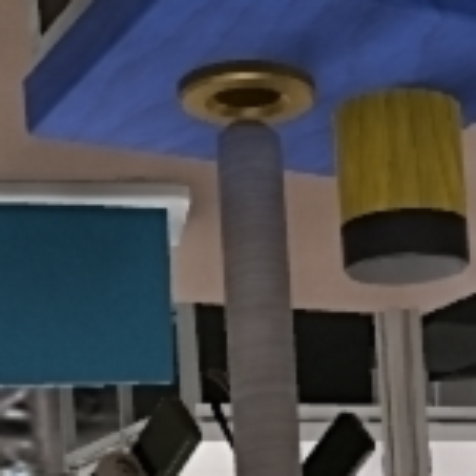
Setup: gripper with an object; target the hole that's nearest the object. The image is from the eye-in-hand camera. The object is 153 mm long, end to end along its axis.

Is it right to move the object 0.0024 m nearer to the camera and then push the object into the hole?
Not yet. That move goes the wrong way. Tilt the object's rear end 7° further from the camera, pivoting on its leading end. Shift the object 0.0024 m further from the camera. Then slide it straight in.

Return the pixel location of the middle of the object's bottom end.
(247, 126)

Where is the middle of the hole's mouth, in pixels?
(248, 103)

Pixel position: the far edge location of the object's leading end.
(248, 140)

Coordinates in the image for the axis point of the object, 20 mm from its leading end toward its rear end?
(257, 285)

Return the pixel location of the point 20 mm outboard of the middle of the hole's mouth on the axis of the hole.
(259, 265)

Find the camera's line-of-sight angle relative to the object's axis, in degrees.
64°

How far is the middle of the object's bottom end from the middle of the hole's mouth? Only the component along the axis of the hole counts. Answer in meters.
0.0037 m

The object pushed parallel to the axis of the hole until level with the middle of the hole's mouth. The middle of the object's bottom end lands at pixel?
(245, 96)

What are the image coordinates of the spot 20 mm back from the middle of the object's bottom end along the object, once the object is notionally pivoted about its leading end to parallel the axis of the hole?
(259, 290)

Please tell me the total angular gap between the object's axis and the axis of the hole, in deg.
7°
